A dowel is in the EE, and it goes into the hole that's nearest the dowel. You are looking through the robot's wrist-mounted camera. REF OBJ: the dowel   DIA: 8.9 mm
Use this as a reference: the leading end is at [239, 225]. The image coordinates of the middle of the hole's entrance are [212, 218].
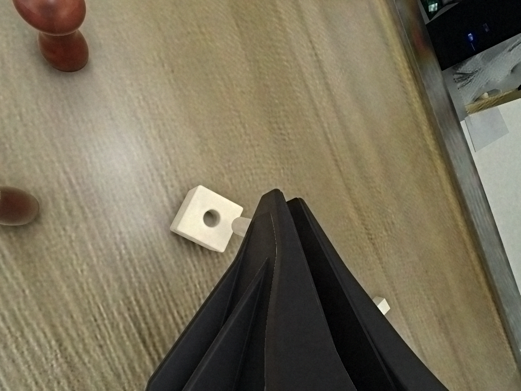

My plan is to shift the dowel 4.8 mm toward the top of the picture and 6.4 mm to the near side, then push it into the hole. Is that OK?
Not yet. Tilt the dowel's back end 6° toward the top of the picture and 3° to the far side, pivoting on its leading end. Then make that move, and guide it straight in.
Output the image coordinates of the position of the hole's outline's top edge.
[211, 209]
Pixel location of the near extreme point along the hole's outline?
[203, 218]
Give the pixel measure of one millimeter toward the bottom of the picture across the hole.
1.8
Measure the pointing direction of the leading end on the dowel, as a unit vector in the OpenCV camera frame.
[-0.36, -0.01, 0.93]
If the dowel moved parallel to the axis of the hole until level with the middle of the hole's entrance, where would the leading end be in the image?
[223, 226]
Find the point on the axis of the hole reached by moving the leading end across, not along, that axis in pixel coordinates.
[227, 216]
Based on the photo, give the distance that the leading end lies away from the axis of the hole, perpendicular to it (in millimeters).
8.0 mm
